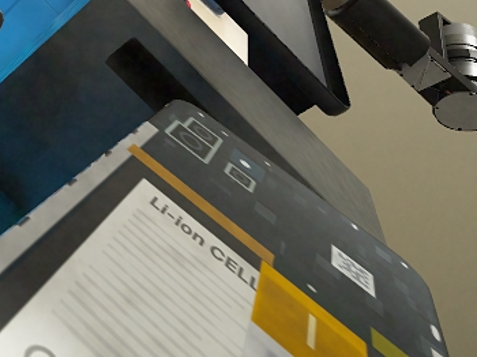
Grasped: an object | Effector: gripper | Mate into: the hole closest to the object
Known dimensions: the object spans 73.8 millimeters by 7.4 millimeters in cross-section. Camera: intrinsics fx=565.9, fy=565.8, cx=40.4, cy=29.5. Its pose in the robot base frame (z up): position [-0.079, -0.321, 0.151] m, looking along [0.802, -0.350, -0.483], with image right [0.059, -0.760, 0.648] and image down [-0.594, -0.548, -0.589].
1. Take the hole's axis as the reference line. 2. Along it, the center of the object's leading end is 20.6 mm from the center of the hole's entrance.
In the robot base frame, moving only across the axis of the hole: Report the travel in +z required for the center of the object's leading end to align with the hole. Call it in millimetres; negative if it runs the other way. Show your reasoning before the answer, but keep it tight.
Move right ≈ -21.3 mm, along [-0.20, -0.59, 0.78]
Move away from the camera ≈ -1.3 mm, along [-0.25, -0.74, -0.62]
z: -21.3 × 0.78 + -1.3 × -0.62 = -15.8 mm
Final answer: -15.8
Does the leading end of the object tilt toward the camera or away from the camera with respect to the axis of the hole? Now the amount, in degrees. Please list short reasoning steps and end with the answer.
Leading end at (285, 186)
50 mm back along its center line: (264, 274)
If it were straight, that would be at (305, 348)
The difference has a component of 57.2 px toward the camera
At about 3.83 px/mm, that's 57.2 / 3.83 = 14.9 mm
Its back end leans asin(14.9 / 50) = 17° that way, so its leading end points away from the camera
Final answer: Away, 17°
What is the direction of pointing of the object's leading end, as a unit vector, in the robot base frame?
[0.79, -0.61, -0.07]
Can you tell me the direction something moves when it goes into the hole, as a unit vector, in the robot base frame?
[0.95, -0.32, 0.00]
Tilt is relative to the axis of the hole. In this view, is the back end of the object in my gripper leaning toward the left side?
Yes
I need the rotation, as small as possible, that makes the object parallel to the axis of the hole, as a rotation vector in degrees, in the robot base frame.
[-1, -4, 19]
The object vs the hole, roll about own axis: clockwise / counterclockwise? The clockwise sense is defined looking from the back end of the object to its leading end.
Counterclockwise
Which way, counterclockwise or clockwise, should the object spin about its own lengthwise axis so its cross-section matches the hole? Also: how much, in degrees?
Clockwise, 17°
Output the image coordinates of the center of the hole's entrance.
(206, 137)
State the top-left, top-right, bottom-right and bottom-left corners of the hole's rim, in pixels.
(103, 61), (133, 35), (311, 214), (275, 232)
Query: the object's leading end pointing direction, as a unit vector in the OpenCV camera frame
[0.46, -0.09, 0.88]
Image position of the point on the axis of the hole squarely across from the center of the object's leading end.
(203, 177)
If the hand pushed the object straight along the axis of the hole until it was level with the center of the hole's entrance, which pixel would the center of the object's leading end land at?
(279, 144)
